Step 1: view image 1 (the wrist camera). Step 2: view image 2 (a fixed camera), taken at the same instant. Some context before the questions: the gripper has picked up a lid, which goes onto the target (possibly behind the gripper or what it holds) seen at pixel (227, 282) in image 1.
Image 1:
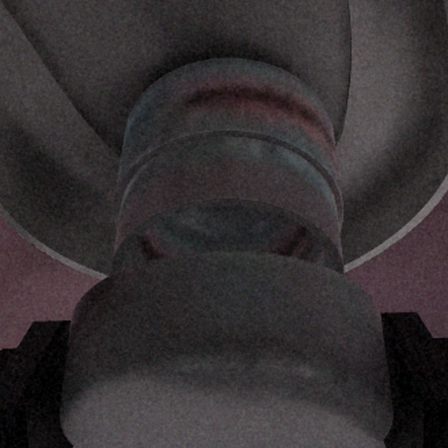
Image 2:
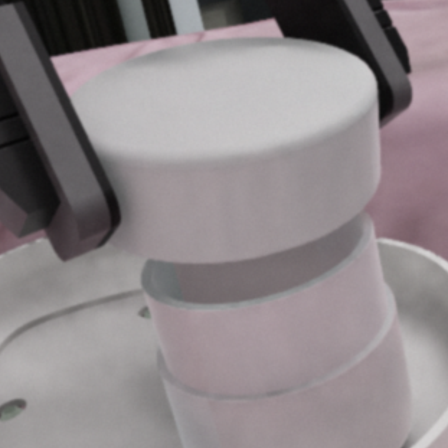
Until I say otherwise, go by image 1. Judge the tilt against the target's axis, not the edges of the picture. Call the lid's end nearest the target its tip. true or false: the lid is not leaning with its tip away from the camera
true
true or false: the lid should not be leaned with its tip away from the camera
false
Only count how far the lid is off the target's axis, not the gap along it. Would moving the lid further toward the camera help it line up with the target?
No
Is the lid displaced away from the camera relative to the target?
No
